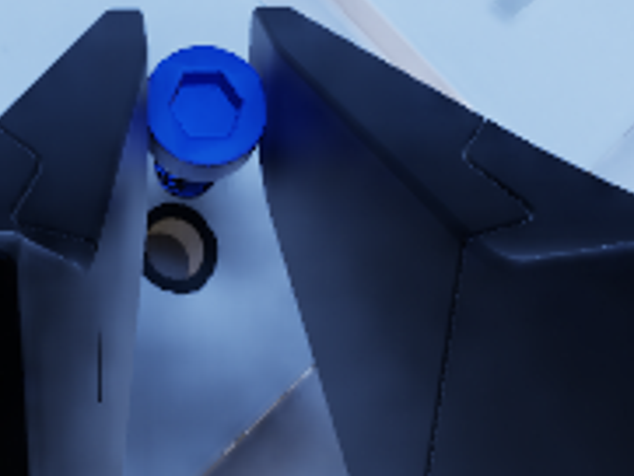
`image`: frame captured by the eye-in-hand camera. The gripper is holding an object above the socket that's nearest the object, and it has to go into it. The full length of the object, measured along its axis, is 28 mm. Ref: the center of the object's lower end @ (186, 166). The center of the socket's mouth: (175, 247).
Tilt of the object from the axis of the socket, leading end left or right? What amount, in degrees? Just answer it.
Right, 9.8°
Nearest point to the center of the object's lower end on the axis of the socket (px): (213, 208)
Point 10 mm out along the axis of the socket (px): (191, 231)
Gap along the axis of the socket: 21.8 mm

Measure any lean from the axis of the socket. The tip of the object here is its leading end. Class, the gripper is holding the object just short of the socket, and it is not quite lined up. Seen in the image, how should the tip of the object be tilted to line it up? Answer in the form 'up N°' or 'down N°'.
down 3.9°
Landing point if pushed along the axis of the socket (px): (152, 209)

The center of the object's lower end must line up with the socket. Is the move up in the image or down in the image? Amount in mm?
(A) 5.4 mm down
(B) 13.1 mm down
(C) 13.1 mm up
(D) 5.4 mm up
A

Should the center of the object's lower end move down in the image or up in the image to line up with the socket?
Down

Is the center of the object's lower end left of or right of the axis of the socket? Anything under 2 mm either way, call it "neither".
Left

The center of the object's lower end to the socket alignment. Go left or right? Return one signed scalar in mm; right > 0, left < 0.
3.2
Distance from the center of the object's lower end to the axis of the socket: 6.2 mm
